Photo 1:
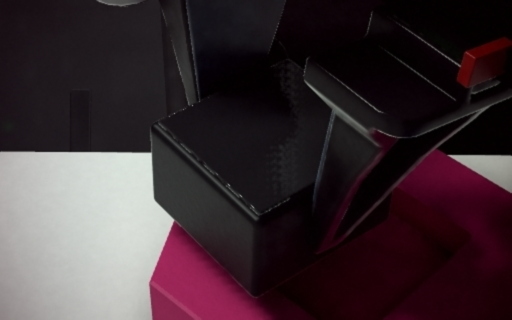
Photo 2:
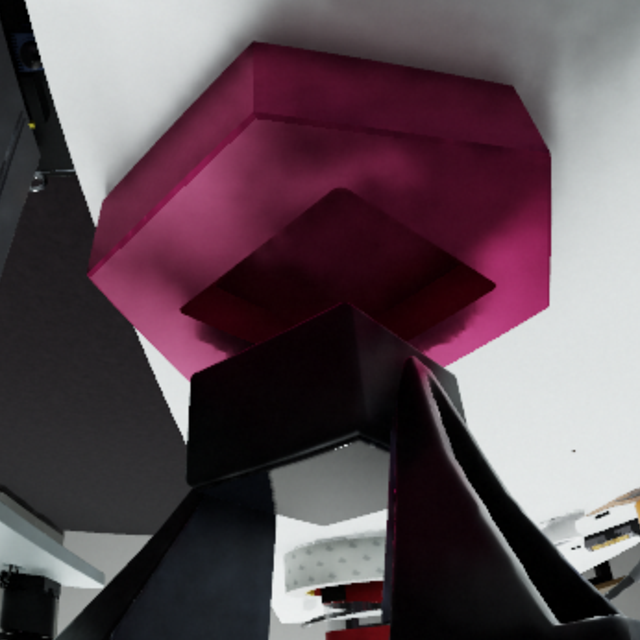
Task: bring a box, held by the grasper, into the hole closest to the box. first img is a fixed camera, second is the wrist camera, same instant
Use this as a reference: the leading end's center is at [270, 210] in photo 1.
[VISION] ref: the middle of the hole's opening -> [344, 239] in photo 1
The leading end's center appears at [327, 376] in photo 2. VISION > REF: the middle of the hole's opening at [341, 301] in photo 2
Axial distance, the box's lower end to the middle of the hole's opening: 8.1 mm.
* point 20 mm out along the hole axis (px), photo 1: [348, 190]
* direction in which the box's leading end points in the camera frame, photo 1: [-0.03, 0.73, 0.68]
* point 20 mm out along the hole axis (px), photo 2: [352, 377]
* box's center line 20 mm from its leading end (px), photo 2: [334, 449]
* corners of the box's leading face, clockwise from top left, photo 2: [187, 372], [345, 295], [457, 373], [314, 431]
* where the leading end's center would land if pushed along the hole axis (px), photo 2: [324, 349]
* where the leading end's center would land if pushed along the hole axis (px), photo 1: [270, 229]
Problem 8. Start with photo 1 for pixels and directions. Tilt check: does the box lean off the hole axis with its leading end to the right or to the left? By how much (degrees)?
1° left
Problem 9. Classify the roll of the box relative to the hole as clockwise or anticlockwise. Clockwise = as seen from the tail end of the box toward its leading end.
clockwise
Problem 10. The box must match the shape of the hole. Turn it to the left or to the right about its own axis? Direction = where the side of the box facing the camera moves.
right
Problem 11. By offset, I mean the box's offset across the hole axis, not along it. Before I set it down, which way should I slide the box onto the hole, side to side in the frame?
Right
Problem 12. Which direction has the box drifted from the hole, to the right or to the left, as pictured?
It has drifted to the left.
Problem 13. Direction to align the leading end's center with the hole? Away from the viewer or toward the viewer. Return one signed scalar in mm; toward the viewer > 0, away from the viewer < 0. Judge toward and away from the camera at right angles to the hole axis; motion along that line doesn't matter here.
+2.0
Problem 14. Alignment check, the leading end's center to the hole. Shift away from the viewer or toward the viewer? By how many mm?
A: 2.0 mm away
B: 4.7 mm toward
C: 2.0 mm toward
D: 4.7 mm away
C
